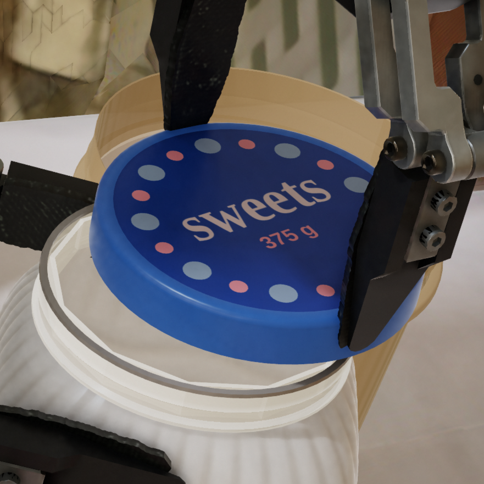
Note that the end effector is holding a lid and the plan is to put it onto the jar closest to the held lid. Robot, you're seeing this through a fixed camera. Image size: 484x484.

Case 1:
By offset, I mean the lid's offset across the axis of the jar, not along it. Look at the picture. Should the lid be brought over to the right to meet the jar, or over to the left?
left
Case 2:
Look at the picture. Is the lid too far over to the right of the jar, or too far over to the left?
right
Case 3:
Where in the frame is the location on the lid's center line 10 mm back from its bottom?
(262, 223)
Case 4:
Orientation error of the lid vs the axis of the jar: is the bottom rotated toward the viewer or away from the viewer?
away
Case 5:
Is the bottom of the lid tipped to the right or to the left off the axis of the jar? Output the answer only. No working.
right
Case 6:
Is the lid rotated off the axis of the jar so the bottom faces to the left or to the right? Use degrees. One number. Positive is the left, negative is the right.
-3
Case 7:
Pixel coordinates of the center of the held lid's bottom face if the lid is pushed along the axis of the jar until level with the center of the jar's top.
(249, 277)
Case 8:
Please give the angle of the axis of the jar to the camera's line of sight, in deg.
55
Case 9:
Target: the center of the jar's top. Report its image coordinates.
(202, 287)
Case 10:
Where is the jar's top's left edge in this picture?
(43, 244)
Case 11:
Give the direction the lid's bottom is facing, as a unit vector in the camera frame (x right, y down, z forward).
[-0.16, 0.78, 0.60]
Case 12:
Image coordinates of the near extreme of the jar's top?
(174, 386)
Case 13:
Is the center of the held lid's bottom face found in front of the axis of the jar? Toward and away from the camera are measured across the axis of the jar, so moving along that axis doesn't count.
no
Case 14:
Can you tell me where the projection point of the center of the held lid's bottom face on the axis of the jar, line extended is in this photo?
(208, 264)
